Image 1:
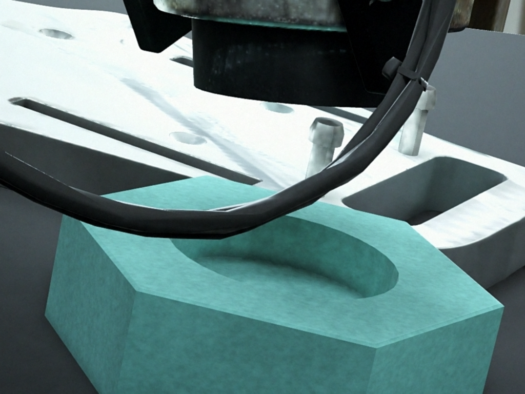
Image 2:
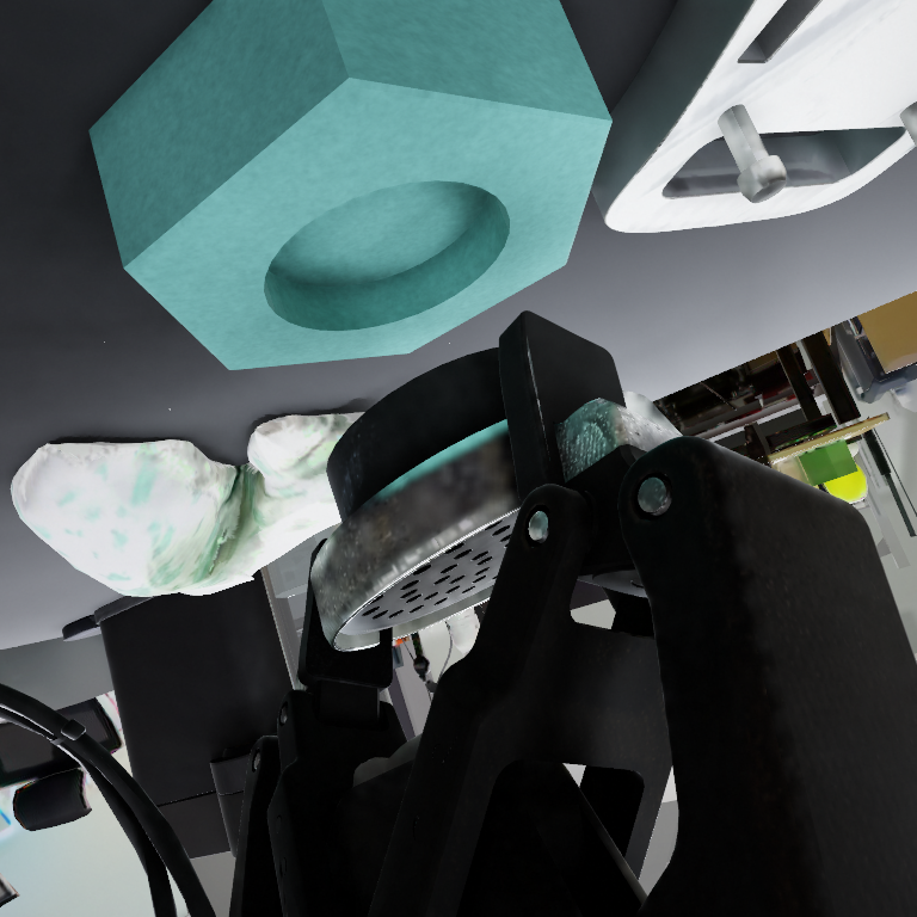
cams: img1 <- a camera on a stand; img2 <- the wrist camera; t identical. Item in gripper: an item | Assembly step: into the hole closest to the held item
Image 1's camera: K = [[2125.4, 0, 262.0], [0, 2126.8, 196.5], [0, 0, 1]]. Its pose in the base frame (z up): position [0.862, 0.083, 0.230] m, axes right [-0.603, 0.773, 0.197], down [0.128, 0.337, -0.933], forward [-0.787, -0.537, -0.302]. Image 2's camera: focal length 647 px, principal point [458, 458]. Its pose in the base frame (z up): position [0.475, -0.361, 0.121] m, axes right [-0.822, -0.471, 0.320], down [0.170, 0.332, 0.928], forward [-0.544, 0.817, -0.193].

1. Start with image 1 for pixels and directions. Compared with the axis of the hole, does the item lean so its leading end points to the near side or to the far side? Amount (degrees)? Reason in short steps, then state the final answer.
Leading end at [305, 94]
20 mm back along its center line: [310, 21]
If it were straight, that would be at [320, 24]
The difference has a component of 2.5 px to the far side
At about 0.81 px/mm, that's 2.5 / 0.81 = 3.1 mm
Its rear end leans asin(3.1 / 20) = 9° that way, so its leading end points to the near side
Final answer: Near side, 9°
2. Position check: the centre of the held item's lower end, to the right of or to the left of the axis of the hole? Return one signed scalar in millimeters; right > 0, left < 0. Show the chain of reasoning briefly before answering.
Leading end at [305, 94], hole at [283, 252]
Gap along the axis ≈ 46.4 mm
Pushed straight in, it lands at [272, 249]
Its miss has a component of 11.5 px left
Scale that way ≈ 3.55 px/mm
Offset = 11.5 / 3.55 = 3.2 mm
Final answer: -3.2
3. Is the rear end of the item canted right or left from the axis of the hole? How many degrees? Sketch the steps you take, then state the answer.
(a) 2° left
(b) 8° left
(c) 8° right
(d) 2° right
Leading end at [305, 94]
20 mm back along its center line: [310, 21]
If it were straight, that would be at [320, 24]
The difference has a component of 10.5 px left
At about 3.66 px/mm, that's 10.5 / 3.66 = 2.9 mm
Its rear end leans asin(2.9 / 20) = 8° that way, so its leading end points right
Final answer: b
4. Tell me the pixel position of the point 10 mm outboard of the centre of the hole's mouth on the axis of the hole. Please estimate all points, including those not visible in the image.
[290, 219]
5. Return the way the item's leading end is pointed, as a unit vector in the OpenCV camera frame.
[-0.06, 0.99, 0.15]
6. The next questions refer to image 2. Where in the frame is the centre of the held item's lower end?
[444, 426]
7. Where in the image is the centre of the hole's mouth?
[390, 267]
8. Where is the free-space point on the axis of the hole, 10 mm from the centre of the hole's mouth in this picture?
[401, 301]
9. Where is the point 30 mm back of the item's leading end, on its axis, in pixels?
[501, 532]
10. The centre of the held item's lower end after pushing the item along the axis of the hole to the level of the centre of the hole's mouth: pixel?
[387, 262]
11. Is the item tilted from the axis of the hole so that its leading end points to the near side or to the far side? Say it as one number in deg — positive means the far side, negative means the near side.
8
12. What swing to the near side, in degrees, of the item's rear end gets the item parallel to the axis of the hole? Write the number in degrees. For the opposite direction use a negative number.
-8
